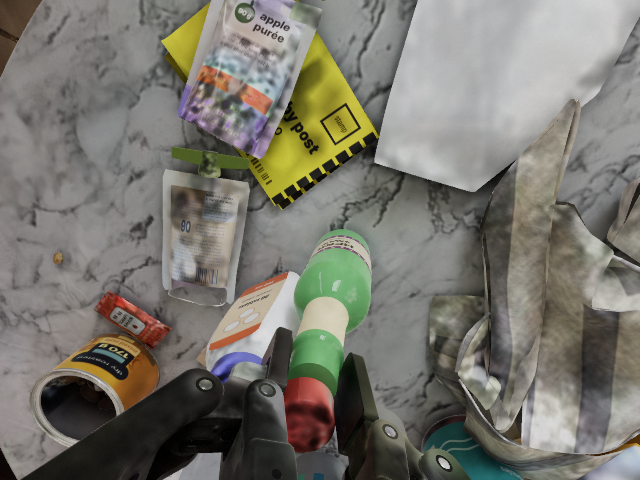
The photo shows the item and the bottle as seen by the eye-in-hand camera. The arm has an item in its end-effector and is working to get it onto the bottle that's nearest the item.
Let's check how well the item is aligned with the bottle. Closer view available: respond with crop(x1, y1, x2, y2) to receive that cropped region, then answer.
crop(220, 350, 350, 480)
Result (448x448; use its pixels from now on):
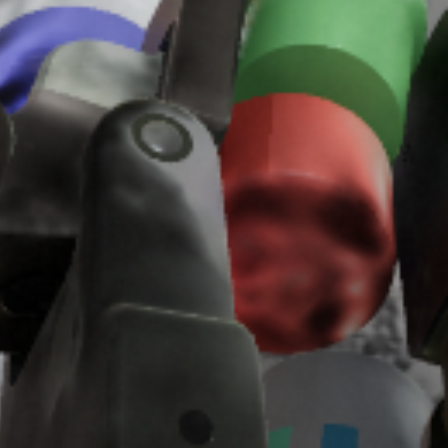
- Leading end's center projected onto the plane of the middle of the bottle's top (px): (289, 174)

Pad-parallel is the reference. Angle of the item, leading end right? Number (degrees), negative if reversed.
2.2
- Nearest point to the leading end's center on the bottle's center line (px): (311, 129)

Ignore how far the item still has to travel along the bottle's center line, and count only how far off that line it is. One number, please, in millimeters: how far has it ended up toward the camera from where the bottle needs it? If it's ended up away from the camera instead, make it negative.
-8 mm
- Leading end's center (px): (287, 180)
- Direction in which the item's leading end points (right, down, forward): [0.01, -0.27, 0.96]
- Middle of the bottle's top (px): (312, 123)
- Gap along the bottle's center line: 0.1 cm
